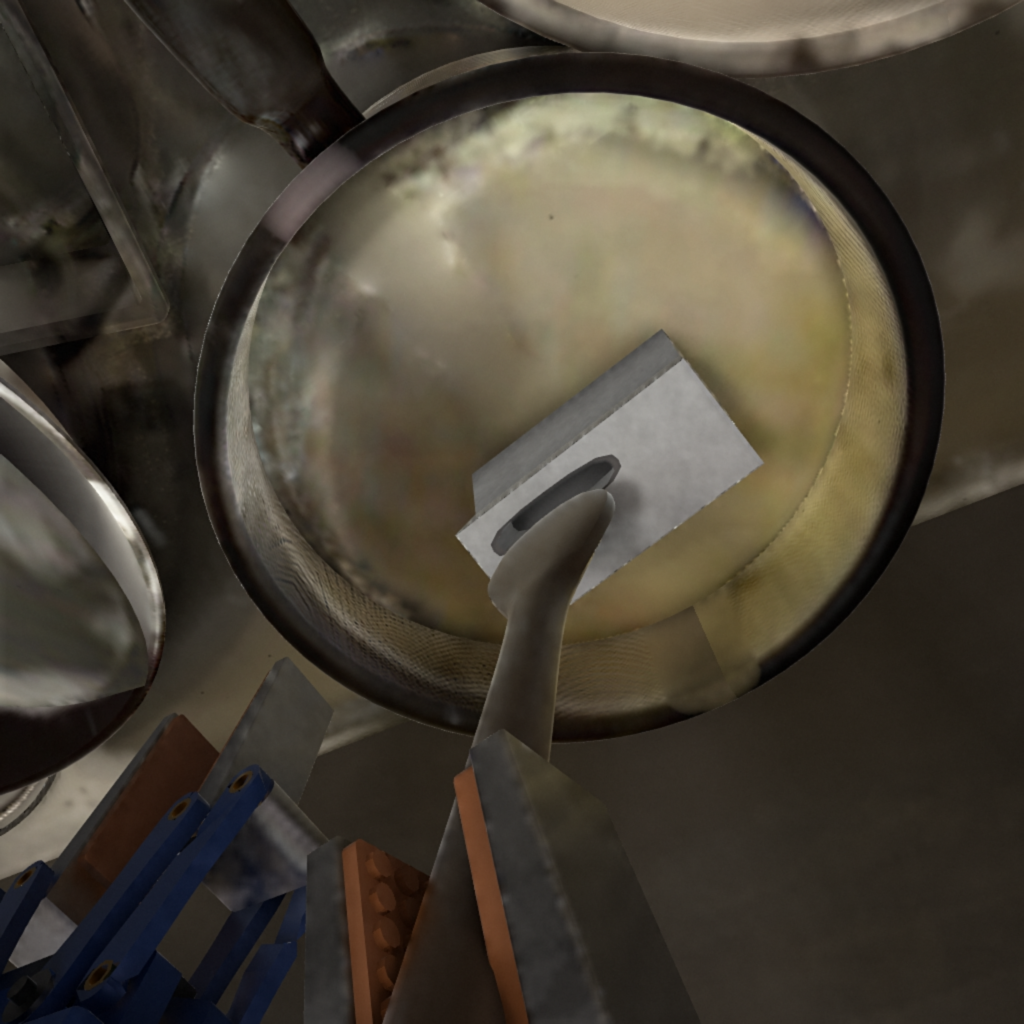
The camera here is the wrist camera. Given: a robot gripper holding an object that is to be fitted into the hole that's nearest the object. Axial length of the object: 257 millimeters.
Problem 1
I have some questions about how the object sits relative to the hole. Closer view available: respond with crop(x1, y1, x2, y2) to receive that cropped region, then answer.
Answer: crop(340, 300, 720, 680)
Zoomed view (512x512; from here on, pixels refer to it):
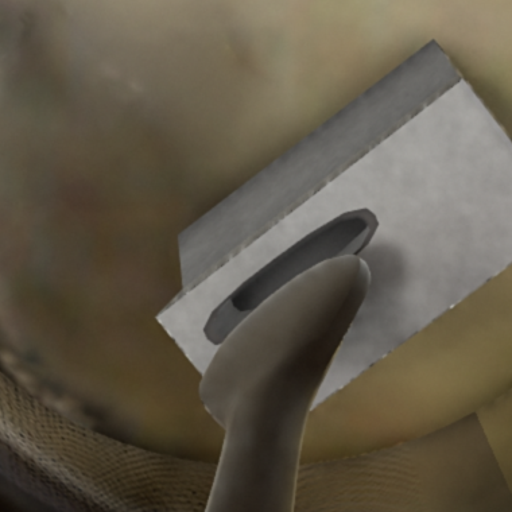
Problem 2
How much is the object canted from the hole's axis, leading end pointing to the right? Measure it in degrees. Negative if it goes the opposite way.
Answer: -2
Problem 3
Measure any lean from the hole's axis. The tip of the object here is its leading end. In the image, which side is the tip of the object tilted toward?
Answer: Left
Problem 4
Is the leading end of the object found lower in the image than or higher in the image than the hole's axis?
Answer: lower
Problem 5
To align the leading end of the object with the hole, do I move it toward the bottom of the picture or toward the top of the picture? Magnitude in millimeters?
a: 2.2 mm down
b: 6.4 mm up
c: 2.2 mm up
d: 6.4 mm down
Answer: c
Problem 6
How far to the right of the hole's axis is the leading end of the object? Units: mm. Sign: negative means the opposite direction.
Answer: 1.0
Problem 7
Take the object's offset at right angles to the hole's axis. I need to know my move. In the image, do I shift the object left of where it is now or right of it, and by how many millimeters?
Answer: Left of it, 1.0 mm
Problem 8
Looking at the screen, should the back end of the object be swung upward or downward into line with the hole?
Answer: upward
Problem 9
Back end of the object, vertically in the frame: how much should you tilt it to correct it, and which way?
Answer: 3°, up
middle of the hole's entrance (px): (289, 277)
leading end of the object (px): (292, 292)
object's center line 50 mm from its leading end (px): (274, 364)
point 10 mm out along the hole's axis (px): (284, 286)
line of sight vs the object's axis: 15 degrees
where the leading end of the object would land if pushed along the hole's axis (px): (294, 288)
